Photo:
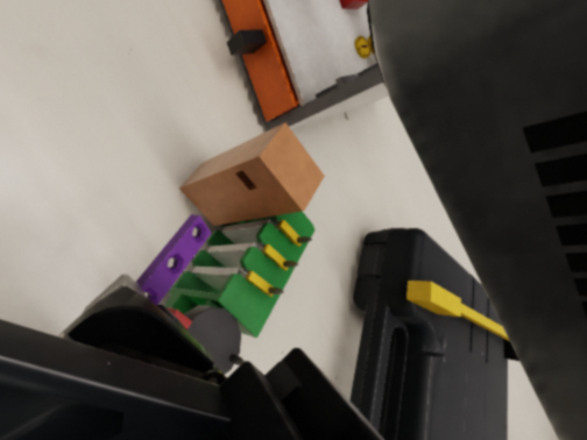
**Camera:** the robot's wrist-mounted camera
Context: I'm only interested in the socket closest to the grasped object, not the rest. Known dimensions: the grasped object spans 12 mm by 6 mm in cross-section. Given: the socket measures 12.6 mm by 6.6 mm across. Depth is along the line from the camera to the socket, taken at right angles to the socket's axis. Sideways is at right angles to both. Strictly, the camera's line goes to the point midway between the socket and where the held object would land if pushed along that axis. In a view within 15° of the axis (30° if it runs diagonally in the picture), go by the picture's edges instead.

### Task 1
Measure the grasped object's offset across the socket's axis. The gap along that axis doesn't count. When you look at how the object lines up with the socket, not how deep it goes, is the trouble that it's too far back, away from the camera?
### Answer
No
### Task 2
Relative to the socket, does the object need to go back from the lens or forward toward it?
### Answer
Back from the lens, 2.0 mm.
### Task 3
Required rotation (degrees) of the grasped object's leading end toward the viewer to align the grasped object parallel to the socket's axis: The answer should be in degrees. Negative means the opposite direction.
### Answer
1
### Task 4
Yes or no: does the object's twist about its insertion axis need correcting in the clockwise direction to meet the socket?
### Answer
No
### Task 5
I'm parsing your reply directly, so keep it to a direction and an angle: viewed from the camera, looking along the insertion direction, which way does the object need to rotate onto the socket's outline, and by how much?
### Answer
counterclockwise 17°
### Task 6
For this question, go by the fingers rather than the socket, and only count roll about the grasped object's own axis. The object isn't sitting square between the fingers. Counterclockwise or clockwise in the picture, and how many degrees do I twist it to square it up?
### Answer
Counterclockwise, 15°
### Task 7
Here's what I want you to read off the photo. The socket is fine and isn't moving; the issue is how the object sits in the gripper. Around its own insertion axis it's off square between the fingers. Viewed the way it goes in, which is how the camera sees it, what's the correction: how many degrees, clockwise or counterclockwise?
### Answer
15 degrees counterclockwise
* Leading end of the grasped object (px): (201, 223)
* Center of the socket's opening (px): (246, 180)
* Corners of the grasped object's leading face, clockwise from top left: (191, 213), (199, 214), (212, 232), (203, 231)
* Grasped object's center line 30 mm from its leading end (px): (161, 274)
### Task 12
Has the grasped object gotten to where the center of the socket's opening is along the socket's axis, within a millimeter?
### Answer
No
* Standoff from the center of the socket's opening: 35.8 mm
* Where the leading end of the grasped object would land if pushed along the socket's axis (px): (240, 173)
